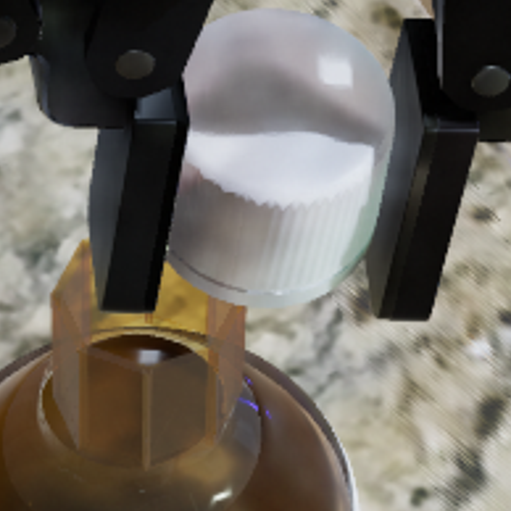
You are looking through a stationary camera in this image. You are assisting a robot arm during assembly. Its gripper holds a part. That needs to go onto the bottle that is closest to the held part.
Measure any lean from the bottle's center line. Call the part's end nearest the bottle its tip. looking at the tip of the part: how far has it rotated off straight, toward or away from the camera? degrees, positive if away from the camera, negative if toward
+5°

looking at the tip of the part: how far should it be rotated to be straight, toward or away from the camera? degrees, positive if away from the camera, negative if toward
-5°

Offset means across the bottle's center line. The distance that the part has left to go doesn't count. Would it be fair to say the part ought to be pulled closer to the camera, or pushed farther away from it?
pulled

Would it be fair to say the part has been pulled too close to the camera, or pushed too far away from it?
pushed

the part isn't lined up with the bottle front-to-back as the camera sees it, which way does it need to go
forward, toward the camera

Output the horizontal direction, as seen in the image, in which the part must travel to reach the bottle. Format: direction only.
left

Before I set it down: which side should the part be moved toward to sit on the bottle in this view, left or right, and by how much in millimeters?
Left, 14.4 millimeters

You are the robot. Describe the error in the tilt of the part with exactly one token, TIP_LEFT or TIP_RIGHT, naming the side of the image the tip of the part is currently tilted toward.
TIP_LEFT
